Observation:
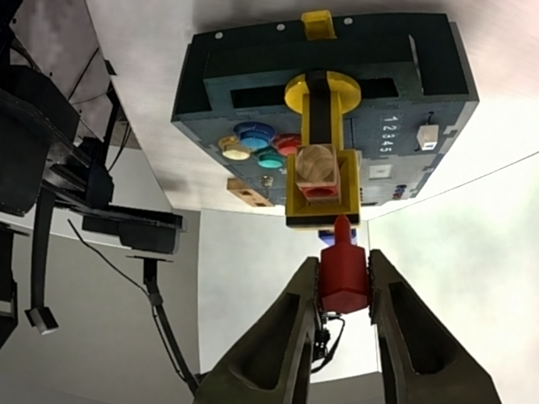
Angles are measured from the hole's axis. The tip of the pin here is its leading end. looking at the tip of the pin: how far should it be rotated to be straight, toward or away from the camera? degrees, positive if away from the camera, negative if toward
-36°
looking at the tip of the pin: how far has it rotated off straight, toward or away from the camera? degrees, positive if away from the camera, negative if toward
+36°
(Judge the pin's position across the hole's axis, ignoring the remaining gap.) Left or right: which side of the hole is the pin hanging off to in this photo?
right
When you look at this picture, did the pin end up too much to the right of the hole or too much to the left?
right
